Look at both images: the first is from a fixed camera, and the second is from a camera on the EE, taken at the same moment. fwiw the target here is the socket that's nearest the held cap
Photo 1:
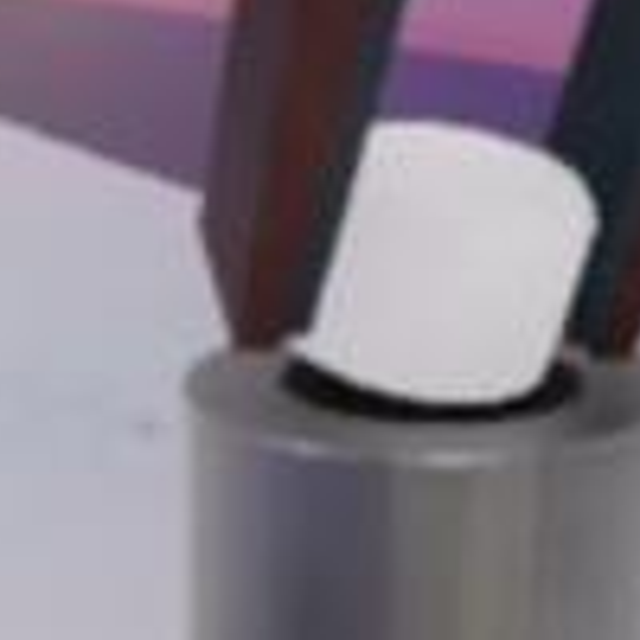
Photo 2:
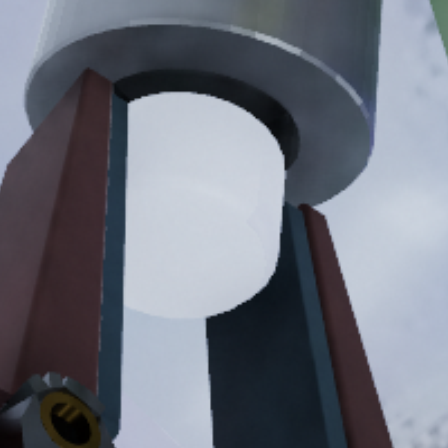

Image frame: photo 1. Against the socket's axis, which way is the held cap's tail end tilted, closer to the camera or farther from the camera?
closer
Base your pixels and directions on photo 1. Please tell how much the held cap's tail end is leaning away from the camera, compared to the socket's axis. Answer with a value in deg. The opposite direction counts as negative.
-10
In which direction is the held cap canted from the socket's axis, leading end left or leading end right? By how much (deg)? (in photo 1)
left, 11°
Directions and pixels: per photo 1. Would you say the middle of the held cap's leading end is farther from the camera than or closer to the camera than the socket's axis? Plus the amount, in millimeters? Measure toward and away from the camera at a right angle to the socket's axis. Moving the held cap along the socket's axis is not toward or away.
farther, 2.2 mm
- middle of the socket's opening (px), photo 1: [431, 378]
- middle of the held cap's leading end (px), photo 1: [412, 336]
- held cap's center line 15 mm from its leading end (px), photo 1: [443, 201]
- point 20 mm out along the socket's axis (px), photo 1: [435, 184]
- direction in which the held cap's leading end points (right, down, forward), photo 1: [-0.16, 0.95, 0.27]
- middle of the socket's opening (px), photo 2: [195, 133]
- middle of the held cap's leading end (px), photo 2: [187, 166]
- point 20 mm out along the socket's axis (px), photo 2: [175, 257]
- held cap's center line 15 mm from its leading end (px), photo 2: [175, 243]
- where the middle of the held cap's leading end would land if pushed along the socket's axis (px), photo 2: [190, 144]
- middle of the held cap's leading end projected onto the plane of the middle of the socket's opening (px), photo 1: [411, 372]
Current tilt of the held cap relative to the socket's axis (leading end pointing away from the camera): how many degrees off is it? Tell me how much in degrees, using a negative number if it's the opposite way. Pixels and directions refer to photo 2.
15
